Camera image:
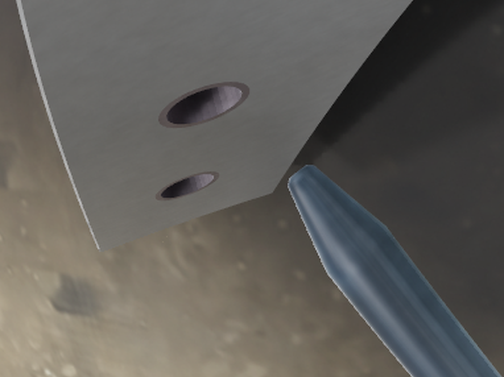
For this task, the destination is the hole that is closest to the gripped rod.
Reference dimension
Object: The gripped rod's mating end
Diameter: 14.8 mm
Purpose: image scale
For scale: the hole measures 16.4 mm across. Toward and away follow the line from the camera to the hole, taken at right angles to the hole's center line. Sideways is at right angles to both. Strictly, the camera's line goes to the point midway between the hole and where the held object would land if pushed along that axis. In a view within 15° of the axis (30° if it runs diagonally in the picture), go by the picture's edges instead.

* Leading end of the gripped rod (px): (297, 171)
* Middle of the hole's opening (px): (204, 105)
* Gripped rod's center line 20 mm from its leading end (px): (358, 252)
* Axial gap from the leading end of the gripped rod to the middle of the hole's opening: 21.4 mm
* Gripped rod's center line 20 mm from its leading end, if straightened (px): (332, 268)
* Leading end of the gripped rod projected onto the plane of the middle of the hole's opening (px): (267, 73)
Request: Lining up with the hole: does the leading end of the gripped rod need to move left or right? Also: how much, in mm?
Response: 14.1 mm left
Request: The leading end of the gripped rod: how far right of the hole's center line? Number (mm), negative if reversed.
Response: 14.1
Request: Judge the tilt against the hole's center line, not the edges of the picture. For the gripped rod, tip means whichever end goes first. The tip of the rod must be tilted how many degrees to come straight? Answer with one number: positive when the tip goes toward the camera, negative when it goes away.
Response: -10°
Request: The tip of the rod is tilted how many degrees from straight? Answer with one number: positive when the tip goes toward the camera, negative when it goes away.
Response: +10°
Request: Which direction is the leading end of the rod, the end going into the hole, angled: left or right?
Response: left
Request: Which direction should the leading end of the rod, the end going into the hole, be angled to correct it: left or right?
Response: right
